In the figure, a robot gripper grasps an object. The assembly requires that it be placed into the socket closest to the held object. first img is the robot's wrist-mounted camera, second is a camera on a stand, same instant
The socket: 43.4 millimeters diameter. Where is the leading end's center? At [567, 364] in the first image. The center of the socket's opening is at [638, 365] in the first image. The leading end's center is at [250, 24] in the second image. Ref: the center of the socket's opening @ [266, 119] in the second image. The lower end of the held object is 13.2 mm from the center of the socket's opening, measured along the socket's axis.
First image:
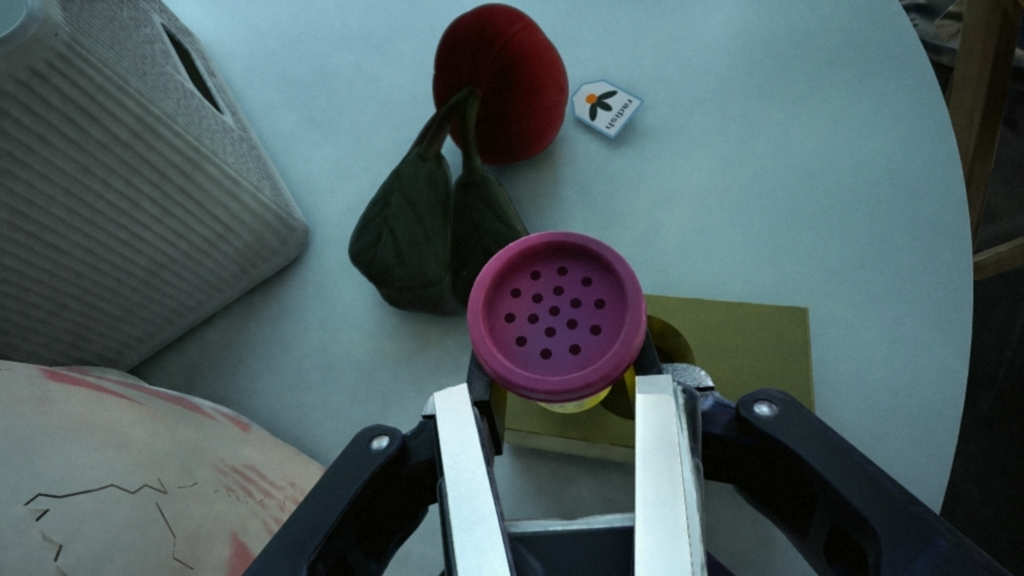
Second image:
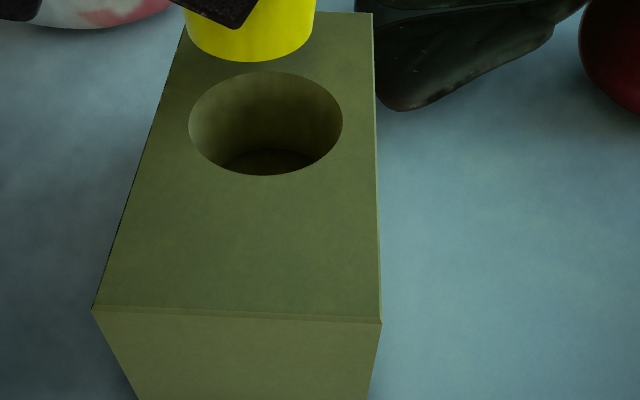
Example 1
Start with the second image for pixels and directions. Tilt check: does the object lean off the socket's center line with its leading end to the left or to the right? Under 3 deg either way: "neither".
neither
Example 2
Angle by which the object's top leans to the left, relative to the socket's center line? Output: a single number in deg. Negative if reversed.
-1
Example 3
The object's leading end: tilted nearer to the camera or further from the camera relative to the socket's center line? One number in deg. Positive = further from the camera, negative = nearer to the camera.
0
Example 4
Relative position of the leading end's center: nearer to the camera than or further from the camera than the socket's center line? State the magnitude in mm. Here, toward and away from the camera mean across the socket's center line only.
26.9 mm further
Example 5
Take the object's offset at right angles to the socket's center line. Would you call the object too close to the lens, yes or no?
No
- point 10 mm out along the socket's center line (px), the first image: [639, 357]
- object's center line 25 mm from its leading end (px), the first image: [561, 341]
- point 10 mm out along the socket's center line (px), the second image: [264, 91]
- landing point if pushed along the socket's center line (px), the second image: [253, 61]
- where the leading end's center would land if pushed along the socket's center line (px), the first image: [569, 373]
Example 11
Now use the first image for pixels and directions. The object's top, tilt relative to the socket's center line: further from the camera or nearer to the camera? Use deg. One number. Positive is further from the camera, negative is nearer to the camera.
1
